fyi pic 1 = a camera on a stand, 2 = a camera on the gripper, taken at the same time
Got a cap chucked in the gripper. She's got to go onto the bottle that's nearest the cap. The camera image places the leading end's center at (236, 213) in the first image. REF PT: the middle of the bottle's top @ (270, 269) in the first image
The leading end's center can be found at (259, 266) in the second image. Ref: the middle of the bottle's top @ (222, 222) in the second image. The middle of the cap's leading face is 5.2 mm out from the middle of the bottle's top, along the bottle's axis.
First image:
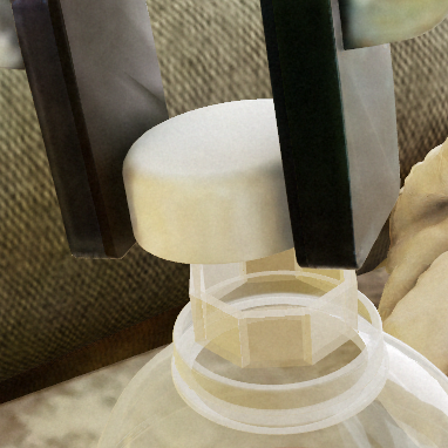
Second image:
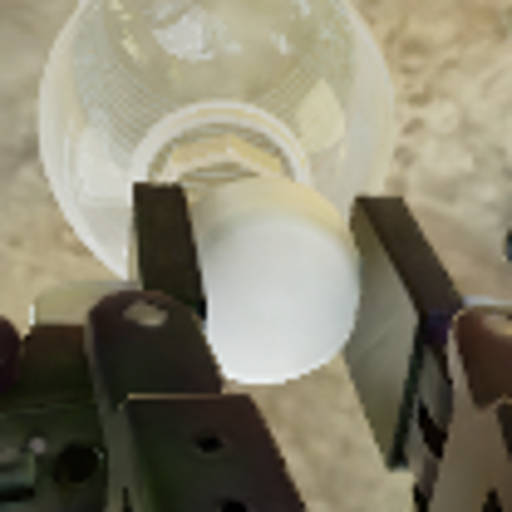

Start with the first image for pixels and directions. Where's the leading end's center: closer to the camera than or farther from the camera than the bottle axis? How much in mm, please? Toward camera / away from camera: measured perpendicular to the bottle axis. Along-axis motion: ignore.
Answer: Farther, 6 mm
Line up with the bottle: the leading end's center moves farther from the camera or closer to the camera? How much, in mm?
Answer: Closer, 6 mm
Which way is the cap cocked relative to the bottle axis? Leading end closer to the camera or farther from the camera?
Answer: Closer
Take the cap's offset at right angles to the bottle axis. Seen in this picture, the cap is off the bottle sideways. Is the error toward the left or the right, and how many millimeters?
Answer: Toward the left, 4 mm
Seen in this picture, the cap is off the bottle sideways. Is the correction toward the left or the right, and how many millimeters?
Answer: Toward the right, 4 mm
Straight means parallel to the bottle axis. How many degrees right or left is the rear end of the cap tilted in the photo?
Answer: 4.1° left.
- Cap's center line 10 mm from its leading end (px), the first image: (224, 142)
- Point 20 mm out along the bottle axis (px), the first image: (259, 127)
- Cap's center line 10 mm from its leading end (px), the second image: (269, 298)
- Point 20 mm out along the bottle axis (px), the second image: (224, 277)
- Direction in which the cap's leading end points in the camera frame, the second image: [0.02, -0.39, 0.92]
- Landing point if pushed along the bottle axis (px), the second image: (257, 252)
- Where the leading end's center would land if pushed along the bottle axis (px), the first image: (239, 247)
